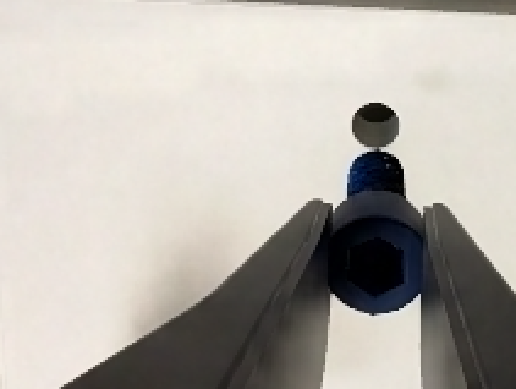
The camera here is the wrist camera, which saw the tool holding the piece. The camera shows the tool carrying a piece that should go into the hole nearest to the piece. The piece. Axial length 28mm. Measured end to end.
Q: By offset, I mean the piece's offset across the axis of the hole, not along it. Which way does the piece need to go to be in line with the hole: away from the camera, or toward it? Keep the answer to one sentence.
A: It needs to go away from the camera.
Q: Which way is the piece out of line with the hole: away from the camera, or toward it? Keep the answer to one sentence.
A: It is out of line toward the camera.
